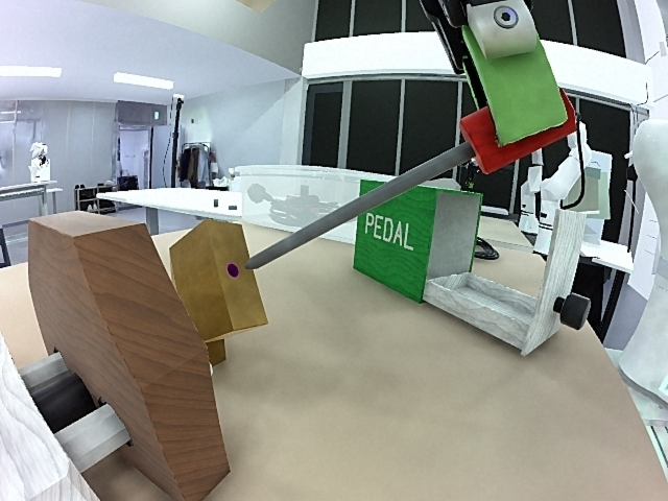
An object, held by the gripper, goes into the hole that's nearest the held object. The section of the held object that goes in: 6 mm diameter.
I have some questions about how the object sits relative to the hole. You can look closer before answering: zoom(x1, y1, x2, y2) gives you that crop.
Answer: zoom(200, 200, 310, 310)
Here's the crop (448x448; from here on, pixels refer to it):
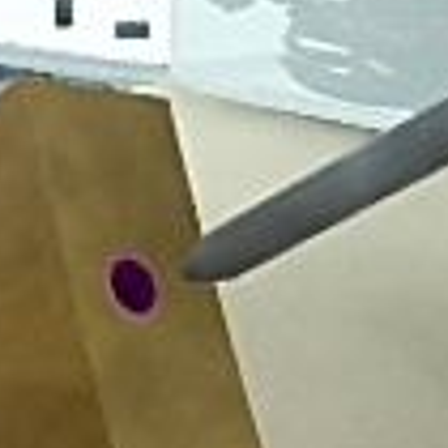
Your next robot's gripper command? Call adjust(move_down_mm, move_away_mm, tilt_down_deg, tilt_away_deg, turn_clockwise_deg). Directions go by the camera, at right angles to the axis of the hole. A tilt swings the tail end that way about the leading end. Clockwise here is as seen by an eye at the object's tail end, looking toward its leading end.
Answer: adjust(-1.7, -2.2, 1, -1, 0)
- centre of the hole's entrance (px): [133, 286]
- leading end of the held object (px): [187, 274]
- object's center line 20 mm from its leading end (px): [314, 204]
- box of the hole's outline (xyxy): [110, 258, 155, 314]
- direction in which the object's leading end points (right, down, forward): [-0.81, 0.40, 0.42]
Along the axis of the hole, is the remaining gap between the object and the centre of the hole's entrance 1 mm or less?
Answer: no
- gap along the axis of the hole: 6.3 mm
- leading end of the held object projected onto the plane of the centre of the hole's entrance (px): [152, 293]
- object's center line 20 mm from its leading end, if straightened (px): [314, 207]
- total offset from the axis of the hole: 2.8 mm
